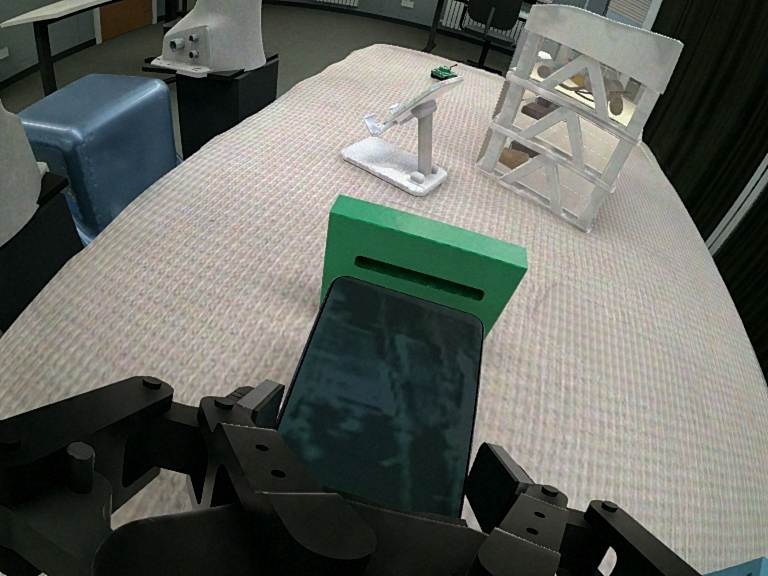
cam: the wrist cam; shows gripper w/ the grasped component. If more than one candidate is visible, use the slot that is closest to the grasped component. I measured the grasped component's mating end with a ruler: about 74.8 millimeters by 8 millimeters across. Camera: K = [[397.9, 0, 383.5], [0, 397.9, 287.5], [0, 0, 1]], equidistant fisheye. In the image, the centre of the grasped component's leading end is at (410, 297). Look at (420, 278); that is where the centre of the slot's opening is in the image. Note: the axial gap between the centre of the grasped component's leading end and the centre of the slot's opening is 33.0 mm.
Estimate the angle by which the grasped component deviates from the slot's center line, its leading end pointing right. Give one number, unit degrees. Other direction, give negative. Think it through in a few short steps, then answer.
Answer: Leading end at (410, 297)
50 mm back along its center line: (387, 393)
If it were straight, that would be at (390, 389)
The difference has a component of 1.8 px left
At about 2.55 px/mm, that's 1.8 / 2.55 = 0.7 mm
Its tail end leans asin(0.7 / 50) = 1° that way, so its leading end points right
Final answer: 1
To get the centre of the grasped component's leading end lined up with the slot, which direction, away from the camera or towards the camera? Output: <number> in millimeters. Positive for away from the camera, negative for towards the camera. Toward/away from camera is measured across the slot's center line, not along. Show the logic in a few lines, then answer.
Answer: Leading end at (410, 297), slot at (420, 278)
Gap along the axis ≈ 33.0 mm
Pushed straight in, it lands at (420, 253)
Its miss has a component of 24.9 px towards the camera
Scale that way ≈ 1.37 px/mm
Offset = 24.9 / 1.37 = 18.2 mm
Final answer: 18.2
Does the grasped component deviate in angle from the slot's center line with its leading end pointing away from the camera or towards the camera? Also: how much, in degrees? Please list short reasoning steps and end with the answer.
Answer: Leading end at (410, 297)
50 mm back along its center line: (387, 393)
If it were straight, that would be at (390, 389)
The difference has a component of 5.2 px away from the camera
At about 1.24 px/mm, that's 5.2 / 1.24 = 4.2 mm
Its tail end leans asin(4.2 / 50) = 5° that way, so its leading end points towards the camera
Final answer: towards, 5°
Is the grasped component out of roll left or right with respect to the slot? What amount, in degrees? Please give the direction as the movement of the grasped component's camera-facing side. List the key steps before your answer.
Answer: Across its leading end, its midline runs from (341, 276) to (477, 318)
Matched to the slot, that would run from (341, 277) to (478, 316)
So it's rolled about 2° right
Final answer: right, 2°
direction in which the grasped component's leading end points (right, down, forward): [0.22, -0.75, 0.63]
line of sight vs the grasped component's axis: 51°
